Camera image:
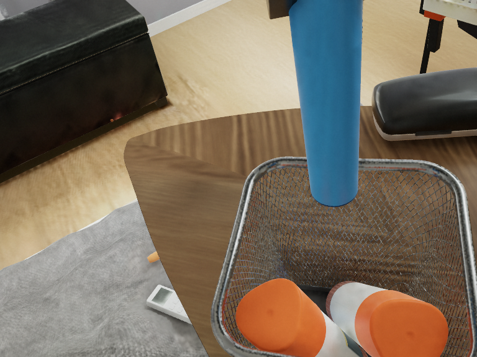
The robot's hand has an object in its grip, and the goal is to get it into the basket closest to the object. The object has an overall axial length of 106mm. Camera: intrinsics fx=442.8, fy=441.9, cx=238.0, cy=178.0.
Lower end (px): (333, 188)
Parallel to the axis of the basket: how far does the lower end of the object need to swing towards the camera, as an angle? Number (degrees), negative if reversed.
-1
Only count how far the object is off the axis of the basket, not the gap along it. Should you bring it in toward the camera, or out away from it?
In toward the camera
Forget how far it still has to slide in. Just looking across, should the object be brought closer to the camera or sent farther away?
closer
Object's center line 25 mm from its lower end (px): (331, 140)
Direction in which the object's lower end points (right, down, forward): [0.19, 0.65, 0.73]
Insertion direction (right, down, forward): [0.17, 0.64, 0.75]
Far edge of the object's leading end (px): (334, 171)
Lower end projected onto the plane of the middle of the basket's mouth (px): (334, 230)
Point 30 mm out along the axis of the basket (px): (343, 204)
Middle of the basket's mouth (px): (343, 247)
